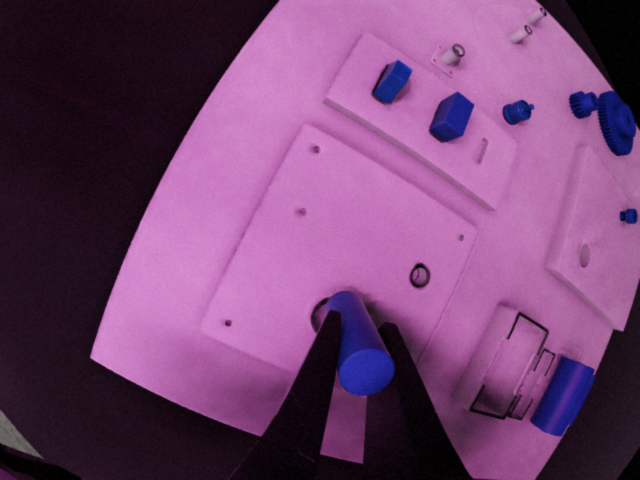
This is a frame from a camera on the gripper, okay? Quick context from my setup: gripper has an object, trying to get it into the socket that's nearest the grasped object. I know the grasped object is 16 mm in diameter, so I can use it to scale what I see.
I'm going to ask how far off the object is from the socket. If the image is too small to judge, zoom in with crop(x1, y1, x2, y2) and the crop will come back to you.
crop(280, 260, 460, 440)
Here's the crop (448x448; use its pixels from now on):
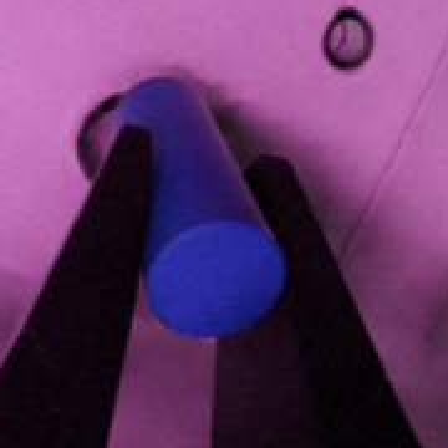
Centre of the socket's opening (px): x=132, y=146
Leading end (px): x=159, y=121
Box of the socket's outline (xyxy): [88, 103, 174, 188]
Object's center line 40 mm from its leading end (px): x=203, y=242
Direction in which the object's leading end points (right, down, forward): [-0.06, -0.18, 0.98]
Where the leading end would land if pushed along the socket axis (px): x=130, y=95
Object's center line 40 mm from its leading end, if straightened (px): x=250, y=199

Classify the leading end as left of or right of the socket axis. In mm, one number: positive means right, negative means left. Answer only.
-0.4

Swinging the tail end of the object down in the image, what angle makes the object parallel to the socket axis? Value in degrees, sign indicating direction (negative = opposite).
-8

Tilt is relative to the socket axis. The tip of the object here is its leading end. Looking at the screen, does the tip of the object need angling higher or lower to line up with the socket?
Lower

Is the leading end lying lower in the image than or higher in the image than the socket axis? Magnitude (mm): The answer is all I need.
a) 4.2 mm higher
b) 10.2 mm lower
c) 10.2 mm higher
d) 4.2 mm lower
c
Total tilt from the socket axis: 11°
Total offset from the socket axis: 10.2 mm
